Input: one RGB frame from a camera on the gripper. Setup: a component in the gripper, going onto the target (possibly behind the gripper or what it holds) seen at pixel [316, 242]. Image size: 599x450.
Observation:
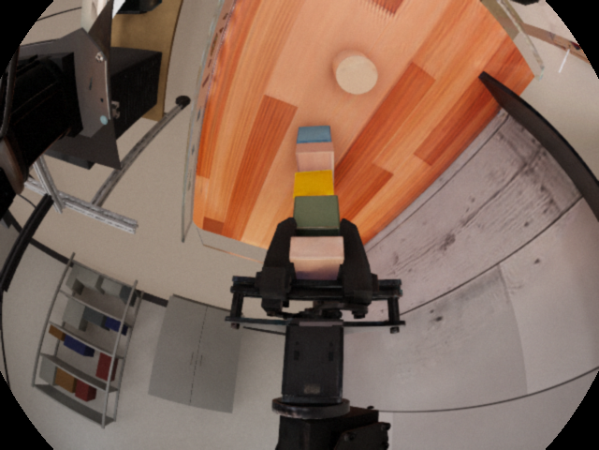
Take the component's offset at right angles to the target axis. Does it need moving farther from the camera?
Yes.
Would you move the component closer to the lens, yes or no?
No
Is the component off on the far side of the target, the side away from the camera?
No
